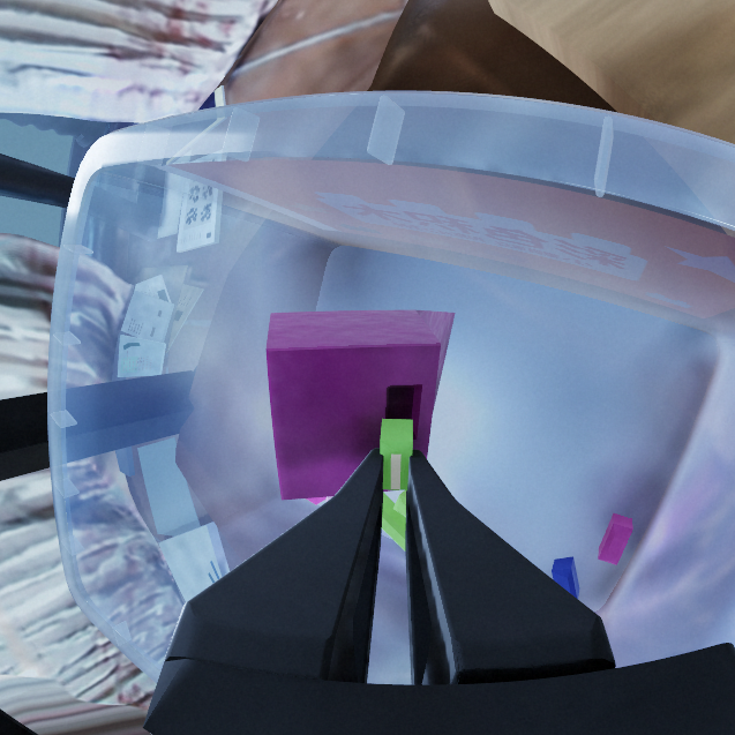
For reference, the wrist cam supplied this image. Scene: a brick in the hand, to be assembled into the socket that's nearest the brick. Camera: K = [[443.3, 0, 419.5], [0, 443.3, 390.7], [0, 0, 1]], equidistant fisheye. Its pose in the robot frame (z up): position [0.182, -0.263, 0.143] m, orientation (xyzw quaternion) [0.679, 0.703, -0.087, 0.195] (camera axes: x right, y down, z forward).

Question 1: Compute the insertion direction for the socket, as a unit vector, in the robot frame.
[-0.35, -0.59, -0.73]

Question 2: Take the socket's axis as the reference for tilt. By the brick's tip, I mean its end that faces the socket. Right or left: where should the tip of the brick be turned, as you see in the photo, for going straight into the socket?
left

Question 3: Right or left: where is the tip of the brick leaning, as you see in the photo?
right

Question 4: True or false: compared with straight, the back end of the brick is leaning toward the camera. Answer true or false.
true

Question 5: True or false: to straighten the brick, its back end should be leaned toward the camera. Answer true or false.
false

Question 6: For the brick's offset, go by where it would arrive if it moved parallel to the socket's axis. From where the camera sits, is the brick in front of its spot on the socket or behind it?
behind

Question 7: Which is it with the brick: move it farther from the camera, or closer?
Move it closer to the camera, 5.7 mm.

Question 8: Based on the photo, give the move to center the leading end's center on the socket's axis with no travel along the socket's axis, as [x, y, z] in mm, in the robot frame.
[-6.5, 3.1, 0.6]

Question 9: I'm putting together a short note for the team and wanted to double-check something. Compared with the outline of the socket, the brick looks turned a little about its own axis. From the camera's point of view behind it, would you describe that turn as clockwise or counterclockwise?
Counterclockwise

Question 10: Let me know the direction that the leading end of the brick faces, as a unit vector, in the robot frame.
[-0.36, -0.38, -0.85]

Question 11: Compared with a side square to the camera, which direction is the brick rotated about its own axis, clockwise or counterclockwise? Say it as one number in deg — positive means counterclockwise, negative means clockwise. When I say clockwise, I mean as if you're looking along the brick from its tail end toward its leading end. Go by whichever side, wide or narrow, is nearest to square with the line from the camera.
+1

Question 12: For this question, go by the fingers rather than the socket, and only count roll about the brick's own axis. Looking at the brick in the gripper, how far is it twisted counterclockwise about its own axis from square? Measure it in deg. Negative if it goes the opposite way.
+1

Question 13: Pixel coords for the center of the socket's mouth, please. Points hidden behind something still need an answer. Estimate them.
x=402, y=413

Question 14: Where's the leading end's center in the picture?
x=396, y=443

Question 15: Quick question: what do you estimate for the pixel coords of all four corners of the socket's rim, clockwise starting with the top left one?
x=387, y=386, x=422, y=384, x=416, y=439, x=384, y=441

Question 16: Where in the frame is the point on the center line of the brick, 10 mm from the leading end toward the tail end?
x=395, y=467

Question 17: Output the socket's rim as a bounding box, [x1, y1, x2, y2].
[384, 384, 422, 441]

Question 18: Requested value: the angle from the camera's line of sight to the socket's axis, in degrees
35 degrees

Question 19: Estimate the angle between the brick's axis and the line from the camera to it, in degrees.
37 degrees

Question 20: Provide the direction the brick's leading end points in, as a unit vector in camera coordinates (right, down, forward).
[-0.02, -0.50, 0.87]

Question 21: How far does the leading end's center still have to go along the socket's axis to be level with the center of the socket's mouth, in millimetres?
4.0 mm

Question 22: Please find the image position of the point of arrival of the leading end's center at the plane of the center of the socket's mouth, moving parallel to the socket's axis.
x=393, y=435

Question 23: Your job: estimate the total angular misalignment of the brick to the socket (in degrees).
14 degrees
